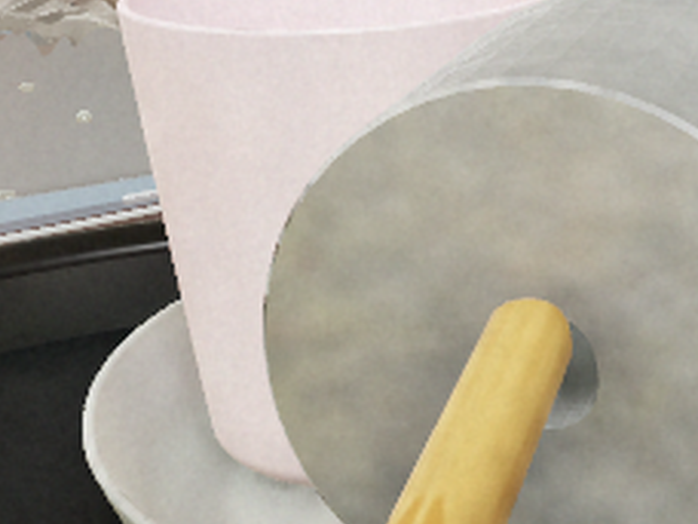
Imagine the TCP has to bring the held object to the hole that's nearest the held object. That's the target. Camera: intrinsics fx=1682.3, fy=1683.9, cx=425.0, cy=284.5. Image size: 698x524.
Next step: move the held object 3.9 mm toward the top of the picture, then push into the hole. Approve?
Not yet. That move goes the wrong way. Tilt the held object's tail end 10 deg toward the top of the picture, pivoting on its leading end. Move the held object 3.9 mm toward the bottom of the picture. Then push it straight in.
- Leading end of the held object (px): (533, 329)
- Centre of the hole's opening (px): (536, 371)
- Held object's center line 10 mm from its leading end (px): (503, 397)
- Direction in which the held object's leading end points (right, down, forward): [0.28, -0.50, 0.82]
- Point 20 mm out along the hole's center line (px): (470, 479)
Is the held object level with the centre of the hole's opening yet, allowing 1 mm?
Yes
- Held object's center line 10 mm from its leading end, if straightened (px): (502, 377)
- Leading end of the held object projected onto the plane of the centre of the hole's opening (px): (535, 326)
